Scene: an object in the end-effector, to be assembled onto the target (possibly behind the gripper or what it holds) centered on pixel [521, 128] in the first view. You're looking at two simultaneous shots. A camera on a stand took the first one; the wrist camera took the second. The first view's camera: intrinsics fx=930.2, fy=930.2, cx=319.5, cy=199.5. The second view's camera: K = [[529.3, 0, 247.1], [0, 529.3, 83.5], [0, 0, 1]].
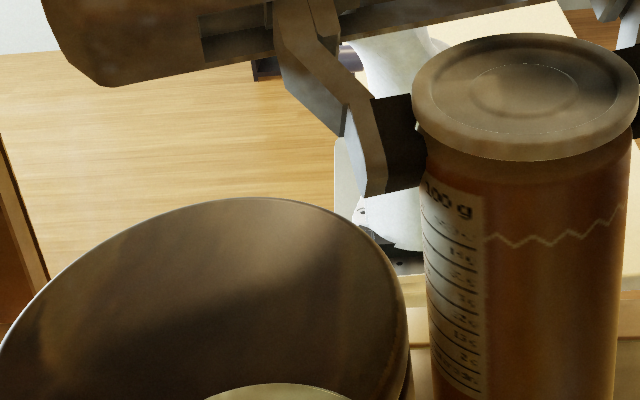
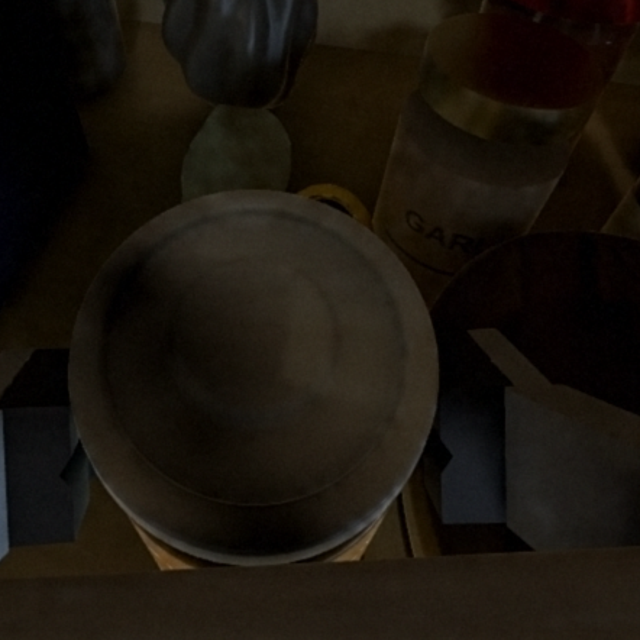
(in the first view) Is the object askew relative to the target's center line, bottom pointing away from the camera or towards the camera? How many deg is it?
3 degrees away
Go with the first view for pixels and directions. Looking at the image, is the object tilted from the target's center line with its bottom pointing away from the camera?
yes
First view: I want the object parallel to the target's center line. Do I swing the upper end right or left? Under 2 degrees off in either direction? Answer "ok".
ok
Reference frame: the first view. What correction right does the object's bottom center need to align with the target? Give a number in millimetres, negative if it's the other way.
-0.2
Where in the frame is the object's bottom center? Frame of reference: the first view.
(522, 100)
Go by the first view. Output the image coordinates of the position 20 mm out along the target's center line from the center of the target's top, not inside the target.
(521, 47)
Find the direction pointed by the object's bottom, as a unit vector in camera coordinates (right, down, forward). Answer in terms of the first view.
[0.11, 0.80, 0.59]
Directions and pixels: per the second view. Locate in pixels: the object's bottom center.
(252, 338)
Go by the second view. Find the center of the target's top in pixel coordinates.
(254, 362)
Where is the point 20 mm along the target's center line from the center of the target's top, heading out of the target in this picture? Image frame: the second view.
(253, 292)
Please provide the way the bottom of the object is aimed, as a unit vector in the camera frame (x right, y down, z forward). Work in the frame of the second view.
[0.01, 0.81, 0.58]
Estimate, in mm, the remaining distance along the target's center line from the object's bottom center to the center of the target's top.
7.4 mm
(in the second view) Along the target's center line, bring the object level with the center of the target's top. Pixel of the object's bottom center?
(253, 361)
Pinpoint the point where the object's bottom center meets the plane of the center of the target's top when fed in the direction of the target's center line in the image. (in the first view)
(522, 129)
